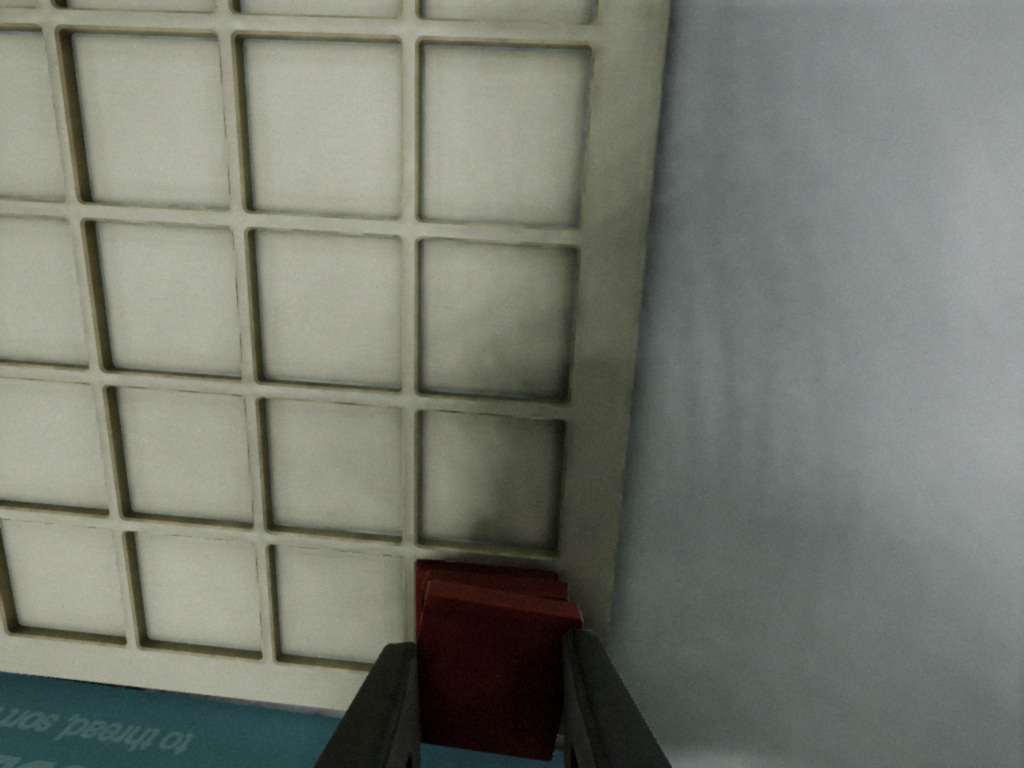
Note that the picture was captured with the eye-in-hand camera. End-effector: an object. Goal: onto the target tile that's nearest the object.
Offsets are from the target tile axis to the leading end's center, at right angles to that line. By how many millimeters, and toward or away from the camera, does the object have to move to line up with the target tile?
2.3 mm away from the camera.

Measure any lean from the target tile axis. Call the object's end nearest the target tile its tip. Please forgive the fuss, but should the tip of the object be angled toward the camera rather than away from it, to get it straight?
Yes

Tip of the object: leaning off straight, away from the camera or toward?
Away

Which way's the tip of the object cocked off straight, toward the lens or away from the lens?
Away

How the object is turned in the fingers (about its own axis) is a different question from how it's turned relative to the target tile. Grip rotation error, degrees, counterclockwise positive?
-12°

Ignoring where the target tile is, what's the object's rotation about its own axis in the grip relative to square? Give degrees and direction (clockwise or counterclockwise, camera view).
12° clockwise

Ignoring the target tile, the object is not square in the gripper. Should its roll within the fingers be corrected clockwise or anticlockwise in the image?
Anticlockwise

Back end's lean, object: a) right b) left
a

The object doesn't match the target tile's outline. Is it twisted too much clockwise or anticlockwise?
clockwise

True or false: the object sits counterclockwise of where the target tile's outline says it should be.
False.
